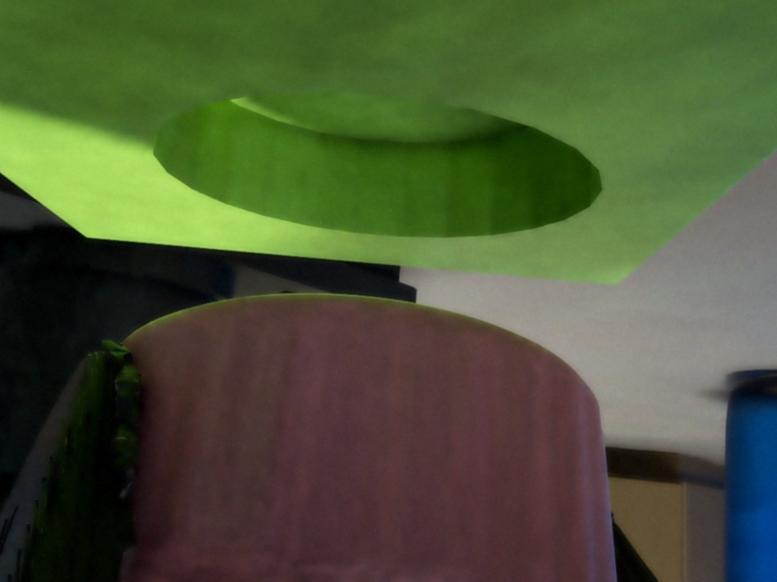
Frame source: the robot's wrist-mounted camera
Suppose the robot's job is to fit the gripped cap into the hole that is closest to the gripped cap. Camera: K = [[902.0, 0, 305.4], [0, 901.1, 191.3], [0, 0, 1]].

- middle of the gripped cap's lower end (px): (347, 394)
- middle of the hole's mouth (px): (371, 180)
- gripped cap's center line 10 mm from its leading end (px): (340, 484)
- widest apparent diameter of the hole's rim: 452 px
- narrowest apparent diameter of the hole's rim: 140 px
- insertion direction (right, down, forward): [0.11, -0.95, 0.28]
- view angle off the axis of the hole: 72 deg
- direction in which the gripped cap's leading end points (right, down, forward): [0.09, -0.83, 0.55]
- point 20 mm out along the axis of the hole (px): (356, 340)
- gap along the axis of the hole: 26.8 mm
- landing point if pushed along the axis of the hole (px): (369, 167)
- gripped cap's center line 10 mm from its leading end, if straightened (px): (337, 488)
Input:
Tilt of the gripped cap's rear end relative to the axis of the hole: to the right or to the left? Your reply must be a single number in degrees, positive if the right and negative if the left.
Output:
1
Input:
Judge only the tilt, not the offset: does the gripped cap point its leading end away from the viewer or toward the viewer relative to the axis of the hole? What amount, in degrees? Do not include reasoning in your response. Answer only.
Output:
17 deg away
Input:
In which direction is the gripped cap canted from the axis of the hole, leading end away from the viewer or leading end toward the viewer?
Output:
away
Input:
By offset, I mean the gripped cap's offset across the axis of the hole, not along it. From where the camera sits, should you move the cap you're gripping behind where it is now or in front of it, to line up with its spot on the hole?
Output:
Behind
